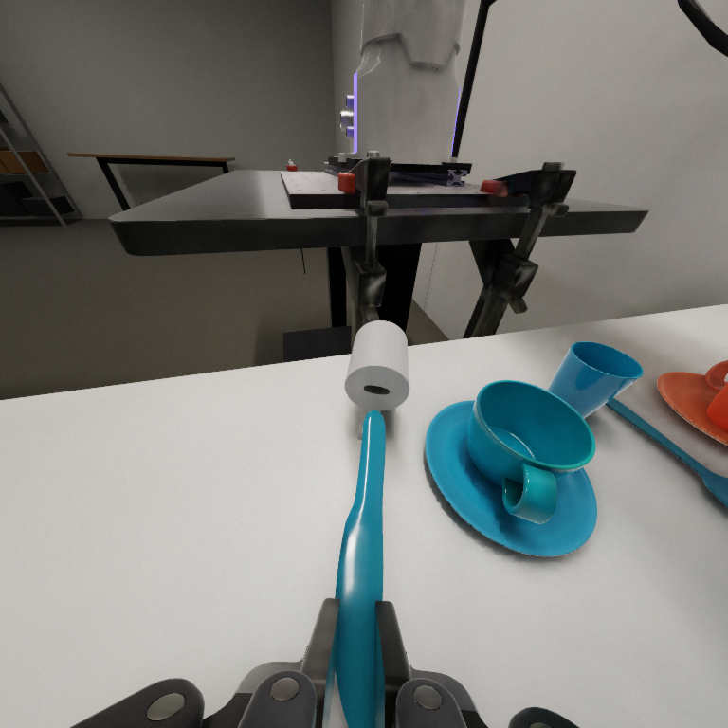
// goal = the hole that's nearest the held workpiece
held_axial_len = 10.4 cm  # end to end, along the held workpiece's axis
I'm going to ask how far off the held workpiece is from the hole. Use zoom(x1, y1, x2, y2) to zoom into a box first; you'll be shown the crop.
zoom(290, 340, 430, 480)
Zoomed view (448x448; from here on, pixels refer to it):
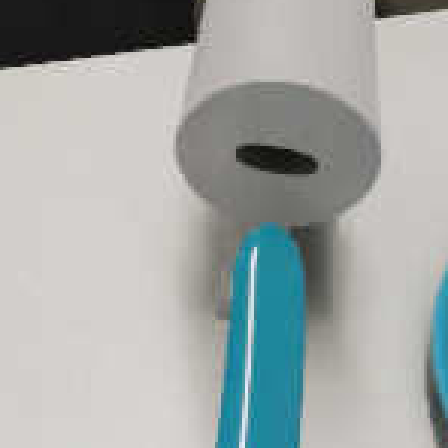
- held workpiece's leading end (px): (271, 226)
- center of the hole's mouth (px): (276, 160)
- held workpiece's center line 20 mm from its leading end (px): (263, 339)
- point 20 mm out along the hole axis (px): (268, 252)
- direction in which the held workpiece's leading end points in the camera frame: [0.09, -0.74, 0.66]
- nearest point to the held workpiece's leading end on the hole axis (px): (272, 206)
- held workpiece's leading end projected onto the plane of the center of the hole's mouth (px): (275, 180)
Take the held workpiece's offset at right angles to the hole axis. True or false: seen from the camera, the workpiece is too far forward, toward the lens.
False
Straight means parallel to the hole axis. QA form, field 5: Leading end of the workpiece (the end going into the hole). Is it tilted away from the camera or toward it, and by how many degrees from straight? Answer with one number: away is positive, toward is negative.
-7.8°
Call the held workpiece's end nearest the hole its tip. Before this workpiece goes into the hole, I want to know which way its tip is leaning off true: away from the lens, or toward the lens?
Toward the lens
